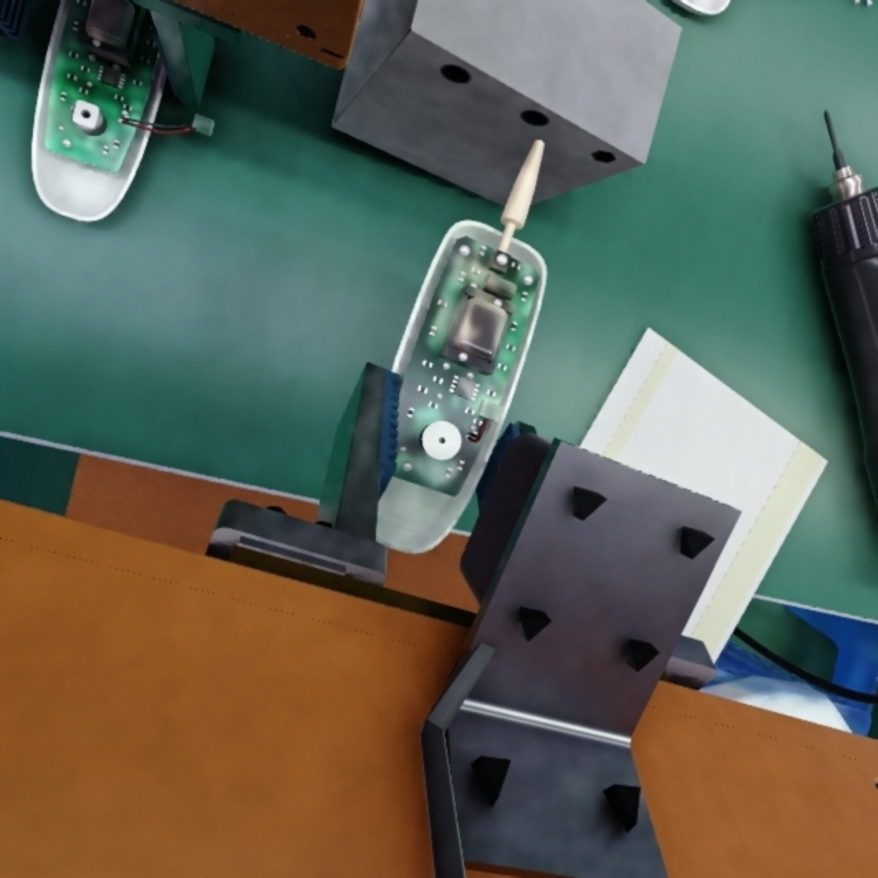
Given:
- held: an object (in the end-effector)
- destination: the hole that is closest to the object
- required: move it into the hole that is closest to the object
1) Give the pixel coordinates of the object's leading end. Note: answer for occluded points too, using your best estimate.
[539, 142]

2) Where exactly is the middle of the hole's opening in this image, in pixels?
[534, 118]

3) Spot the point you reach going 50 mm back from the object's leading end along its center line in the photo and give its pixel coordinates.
[482, 308]

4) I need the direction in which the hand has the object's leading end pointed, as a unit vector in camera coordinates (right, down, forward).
[0.33, -0.94, 0.04]

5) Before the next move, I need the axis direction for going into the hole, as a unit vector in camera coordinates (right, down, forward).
[0.25, -0.97, -0.04]

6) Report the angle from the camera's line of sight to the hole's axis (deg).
63.2 deg

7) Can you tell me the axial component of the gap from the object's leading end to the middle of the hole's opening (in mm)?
9.1 mm

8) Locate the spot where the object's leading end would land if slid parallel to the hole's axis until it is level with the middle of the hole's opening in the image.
[548, 110]

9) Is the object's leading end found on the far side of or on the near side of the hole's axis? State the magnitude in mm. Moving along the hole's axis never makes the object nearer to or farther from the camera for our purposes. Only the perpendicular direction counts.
near side, 5.6 mm

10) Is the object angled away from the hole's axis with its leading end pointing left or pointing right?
right

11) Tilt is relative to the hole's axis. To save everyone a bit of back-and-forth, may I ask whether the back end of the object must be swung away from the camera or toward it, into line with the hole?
Away

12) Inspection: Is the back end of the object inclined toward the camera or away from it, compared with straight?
The back end is inclined 4.8° toward the camera.
